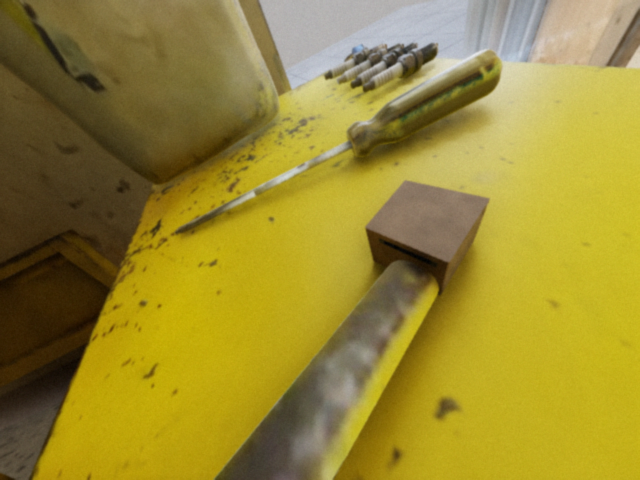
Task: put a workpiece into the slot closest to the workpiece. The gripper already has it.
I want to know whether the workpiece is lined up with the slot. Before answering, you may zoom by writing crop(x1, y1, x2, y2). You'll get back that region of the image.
crop(290, 180, 520, 410)
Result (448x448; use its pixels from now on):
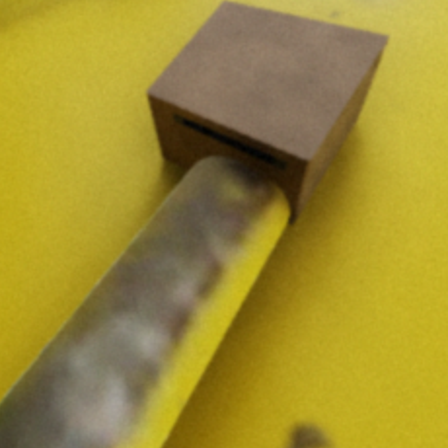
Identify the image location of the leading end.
x=252, y=171
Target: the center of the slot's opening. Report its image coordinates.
x=224, y=139
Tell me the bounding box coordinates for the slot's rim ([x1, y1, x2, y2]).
[182, 117, 274, 164]
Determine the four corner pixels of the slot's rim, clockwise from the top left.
x=182, y=117, x=274, y=157, x=272, y=164, x=183, y=124
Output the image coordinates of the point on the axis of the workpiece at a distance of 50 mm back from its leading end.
x=73, y=425
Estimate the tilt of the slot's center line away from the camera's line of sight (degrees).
61°
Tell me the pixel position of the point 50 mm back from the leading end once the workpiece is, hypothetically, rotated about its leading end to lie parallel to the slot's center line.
x=79, y=425
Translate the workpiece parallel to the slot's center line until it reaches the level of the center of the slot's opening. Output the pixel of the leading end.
x=258, y=163
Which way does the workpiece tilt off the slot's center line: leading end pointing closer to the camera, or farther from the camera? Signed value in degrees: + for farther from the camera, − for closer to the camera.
15
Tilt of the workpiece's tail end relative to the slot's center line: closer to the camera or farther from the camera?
closer
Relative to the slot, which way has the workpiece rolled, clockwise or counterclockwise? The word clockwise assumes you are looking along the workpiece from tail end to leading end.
clockwise
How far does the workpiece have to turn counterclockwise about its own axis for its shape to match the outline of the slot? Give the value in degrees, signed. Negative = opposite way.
11
